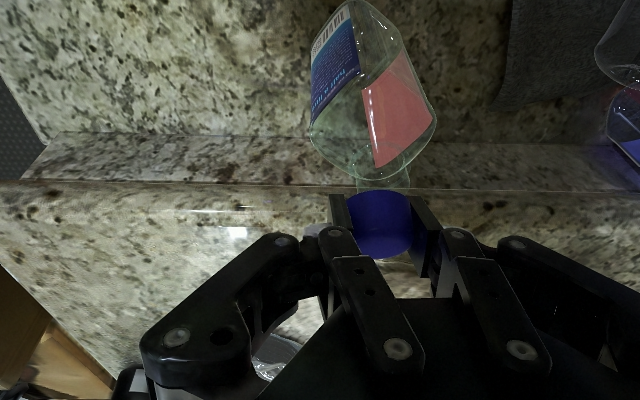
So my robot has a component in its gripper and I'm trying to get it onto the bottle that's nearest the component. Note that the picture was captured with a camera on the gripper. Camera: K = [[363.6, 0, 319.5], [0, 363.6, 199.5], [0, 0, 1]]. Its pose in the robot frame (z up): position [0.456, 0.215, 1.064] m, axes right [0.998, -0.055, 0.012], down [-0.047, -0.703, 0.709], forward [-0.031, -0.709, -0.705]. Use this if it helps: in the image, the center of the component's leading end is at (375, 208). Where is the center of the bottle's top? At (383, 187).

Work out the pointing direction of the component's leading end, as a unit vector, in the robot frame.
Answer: [0.02, 0.22, -0.98]
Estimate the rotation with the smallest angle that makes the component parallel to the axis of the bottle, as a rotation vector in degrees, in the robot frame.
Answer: [-13, 1, 0]
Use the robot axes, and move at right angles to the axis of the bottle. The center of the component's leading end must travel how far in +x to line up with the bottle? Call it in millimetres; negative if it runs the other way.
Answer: 5
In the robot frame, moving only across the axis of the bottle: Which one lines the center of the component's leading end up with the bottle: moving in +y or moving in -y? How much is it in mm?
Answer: 1 mm +y
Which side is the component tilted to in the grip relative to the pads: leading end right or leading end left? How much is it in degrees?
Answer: 0°
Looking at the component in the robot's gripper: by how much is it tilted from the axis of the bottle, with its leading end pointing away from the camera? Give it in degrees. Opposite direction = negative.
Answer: -12
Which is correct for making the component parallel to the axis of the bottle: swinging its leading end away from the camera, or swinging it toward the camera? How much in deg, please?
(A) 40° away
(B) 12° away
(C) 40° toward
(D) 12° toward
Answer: B
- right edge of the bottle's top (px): (410, 182)
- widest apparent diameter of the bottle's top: 54 px
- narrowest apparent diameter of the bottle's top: 38 px
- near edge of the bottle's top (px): (380, 167)
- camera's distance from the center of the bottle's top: 17.7 cm
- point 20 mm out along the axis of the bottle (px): (389, 218)
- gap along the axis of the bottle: 13 mm
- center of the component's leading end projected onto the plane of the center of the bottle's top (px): (372, 188)
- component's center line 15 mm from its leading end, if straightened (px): (379, 233)
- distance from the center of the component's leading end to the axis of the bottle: 5 mm
